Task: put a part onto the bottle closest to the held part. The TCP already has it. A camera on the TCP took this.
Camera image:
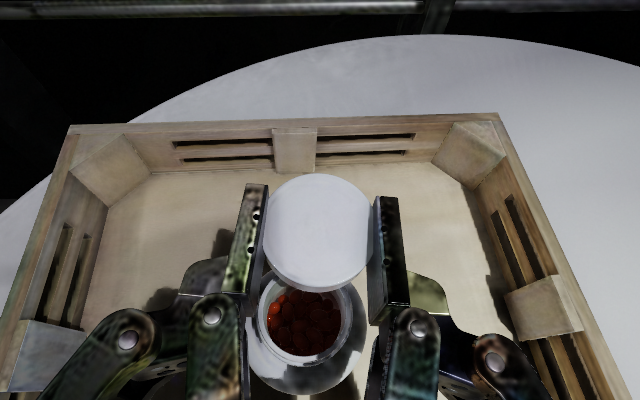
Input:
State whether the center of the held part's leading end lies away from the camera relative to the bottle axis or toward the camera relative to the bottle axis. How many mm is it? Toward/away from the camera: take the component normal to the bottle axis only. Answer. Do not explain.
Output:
away, 23.0 mm
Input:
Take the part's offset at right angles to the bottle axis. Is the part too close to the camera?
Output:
No.
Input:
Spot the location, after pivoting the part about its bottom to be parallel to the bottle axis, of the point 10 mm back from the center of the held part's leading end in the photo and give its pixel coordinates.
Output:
[318, 224]
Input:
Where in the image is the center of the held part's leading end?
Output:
[317, 235]
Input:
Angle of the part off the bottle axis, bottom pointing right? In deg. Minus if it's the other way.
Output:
-1
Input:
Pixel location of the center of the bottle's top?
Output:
[304, 309]
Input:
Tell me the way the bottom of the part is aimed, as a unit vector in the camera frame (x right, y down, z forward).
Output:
[-0.07, 0.39, 0.92]
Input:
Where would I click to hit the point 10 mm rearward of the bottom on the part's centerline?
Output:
[319, 227]
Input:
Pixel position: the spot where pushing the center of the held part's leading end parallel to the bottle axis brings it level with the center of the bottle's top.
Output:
[315, 251]
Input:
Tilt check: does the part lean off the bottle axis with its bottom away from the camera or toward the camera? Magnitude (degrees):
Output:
away, 6°
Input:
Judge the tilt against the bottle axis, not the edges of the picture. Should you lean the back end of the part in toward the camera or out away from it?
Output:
away
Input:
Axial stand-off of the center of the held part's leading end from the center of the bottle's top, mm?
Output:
Unclear from nearly end-on: probably 6 to 20 mm. A side view would help.
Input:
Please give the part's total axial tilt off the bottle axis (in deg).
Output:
6°
